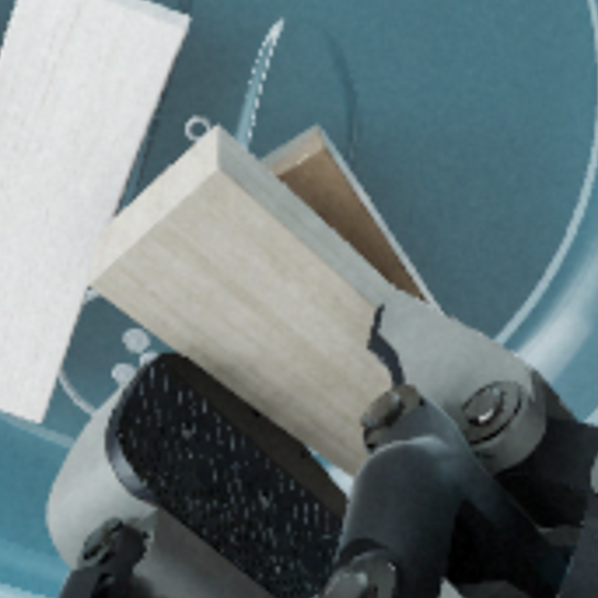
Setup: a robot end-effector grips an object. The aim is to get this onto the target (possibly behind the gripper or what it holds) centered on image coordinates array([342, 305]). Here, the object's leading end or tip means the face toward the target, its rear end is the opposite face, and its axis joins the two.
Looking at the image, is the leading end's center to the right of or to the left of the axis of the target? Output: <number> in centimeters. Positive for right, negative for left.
-0.29

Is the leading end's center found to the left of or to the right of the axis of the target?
left

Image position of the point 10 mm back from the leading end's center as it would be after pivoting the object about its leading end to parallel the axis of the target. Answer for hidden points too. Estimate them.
(337, 359)

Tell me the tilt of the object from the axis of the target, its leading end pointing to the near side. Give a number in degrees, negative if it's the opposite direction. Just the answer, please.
9

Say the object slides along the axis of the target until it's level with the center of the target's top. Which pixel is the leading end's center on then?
(328, 309)

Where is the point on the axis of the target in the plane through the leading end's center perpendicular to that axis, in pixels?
(347, 326)

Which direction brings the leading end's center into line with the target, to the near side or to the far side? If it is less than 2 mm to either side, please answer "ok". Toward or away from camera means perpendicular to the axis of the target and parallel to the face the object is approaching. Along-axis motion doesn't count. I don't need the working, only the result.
ok

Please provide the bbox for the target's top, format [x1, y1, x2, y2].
[190, 142, 475, 439]

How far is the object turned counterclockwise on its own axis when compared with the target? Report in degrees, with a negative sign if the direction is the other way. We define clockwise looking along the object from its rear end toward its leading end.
10

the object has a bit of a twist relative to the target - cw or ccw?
ccw

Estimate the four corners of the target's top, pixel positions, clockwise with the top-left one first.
(190, 227), (325, 142), (475, 374), (355, 439)

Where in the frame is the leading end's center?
(332, 330)

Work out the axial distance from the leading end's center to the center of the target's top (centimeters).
0.84 cm
